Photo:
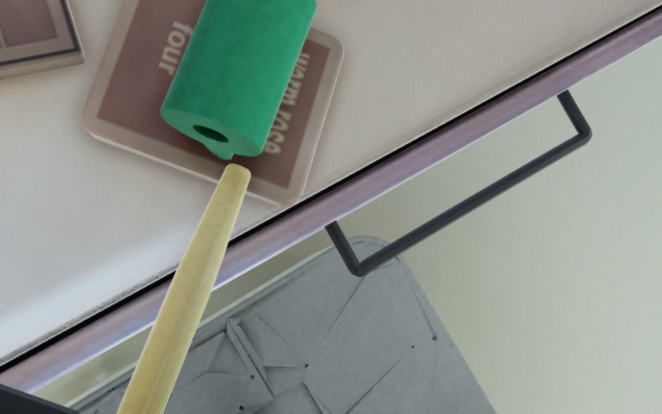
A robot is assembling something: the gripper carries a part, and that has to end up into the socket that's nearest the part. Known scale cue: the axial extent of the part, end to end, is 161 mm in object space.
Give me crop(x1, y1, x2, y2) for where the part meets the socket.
crop(160, 90, 360, 290)
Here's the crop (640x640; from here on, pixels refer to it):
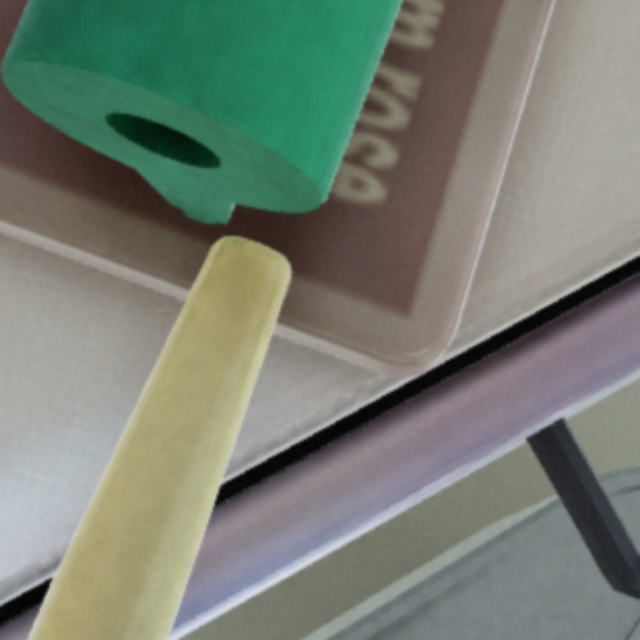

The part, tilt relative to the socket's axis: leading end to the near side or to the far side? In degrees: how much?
0°

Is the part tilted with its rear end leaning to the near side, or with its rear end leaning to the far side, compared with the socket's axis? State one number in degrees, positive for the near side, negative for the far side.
0

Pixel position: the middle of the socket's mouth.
(163, 141)

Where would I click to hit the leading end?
(257, 247)

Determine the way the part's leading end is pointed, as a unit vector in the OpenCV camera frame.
[0.33, -0.92, 0.19]

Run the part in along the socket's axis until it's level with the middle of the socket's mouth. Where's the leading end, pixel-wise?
(279, 190)

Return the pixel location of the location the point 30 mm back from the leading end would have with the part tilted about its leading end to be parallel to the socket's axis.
(126, 582)
